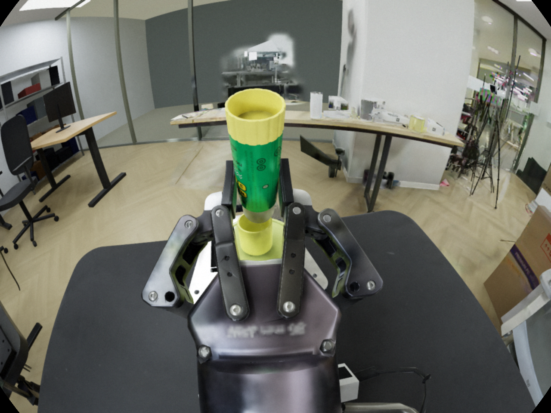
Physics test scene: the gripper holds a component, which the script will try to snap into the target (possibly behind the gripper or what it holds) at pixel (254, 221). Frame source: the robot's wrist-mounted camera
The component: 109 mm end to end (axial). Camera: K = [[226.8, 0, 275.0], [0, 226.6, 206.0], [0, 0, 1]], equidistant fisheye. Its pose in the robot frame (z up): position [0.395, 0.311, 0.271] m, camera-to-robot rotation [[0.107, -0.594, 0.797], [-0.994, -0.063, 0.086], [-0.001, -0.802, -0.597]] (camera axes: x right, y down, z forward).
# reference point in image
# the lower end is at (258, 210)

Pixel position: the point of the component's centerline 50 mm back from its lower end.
(257, 175)
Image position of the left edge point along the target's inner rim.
(238, 222)
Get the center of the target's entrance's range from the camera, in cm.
19.8 cm
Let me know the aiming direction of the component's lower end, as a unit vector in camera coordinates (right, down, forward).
[-0.04, 0.50, 0.86]
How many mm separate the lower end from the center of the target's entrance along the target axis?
6.7 mm
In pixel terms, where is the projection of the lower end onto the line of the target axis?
(254, 215)
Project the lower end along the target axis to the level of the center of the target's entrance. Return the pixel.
(259, 216)
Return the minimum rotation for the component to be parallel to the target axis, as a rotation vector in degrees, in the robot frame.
[-5, 23, 0]
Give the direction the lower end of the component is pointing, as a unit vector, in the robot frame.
[0.39, 0.09, -0.92]
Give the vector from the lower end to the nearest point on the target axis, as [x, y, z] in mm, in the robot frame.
[-6.2, 2.9, 0.0]
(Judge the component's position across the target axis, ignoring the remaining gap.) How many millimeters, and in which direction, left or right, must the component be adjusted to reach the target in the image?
4.2 mm, left
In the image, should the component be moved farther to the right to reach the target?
No
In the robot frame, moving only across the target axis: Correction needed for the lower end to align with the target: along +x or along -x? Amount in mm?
-x, 6.2 mm
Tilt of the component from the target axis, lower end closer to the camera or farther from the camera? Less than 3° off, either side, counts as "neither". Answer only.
Farther
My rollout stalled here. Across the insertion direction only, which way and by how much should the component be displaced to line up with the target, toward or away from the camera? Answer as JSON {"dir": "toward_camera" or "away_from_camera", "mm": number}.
{"dir": "toward_camera", "mm": 5.5}
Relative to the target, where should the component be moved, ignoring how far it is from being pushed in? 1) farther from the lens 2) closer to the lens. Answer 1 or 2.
2
